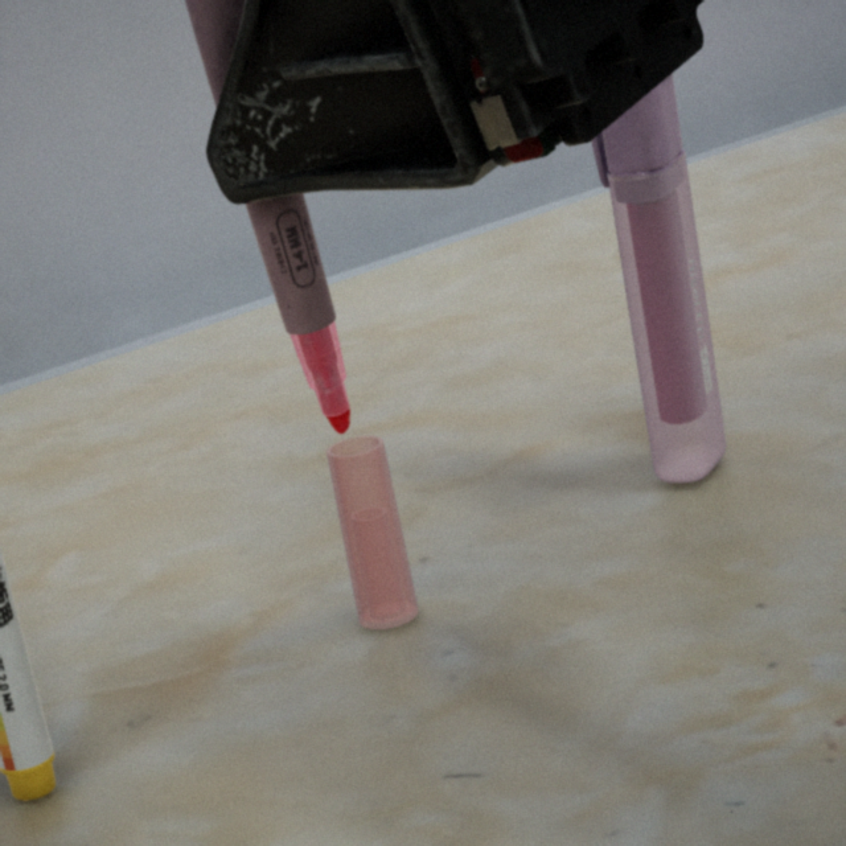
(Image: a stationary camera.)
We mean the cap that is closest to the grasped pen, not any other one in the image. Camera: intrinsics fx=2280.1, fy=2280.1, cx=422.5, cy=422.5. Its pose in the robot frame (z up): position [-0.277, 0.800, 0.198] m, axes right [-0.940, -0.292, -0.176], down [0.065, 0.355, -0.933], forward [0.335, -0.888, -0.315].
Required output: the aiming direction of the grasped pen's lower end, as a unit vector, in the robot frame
[-0.04, -0.12, -0.99]

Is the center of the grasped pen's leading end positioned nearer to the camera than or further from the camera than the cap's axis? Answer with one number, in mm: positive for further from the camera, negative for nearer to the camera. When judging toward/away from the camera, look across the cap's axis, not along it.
-0.8

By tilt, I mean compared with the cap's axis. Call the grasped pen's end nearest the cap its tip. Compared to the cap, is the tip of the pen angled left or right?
Right.

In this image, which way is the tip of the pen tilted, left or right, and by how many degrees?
Right, 4 degrees

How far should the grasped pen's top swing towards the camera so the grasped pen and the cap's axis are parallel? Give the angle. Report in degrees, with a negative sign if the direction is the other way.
-6

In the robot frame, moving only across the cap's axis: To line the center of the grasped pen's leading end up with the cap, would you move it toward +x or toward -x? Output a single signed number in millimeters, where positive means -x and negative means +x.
1.4

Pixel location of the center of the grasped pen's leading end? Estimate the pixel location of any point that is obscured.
(343, 433)

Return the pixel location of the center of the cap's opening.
(354, 446)

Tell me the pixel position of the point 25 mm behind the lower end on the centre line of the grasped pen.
(312, 328)

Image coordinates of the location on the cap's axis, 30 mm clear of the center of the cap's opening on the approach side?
(328, 314)

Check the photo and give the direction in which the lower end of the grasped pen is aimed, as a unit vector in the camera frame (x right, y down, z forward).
[0.24, 0.88, 0.41]

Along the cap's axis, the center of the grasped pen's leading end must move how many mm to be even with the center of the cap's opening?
3.7 mm

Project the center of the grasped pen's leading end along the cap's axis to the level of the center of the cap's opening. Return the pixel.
(346, 449)

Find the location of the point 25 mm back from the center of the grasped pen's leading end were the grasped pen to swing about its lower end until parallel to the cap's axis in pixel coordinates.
(321, 323)
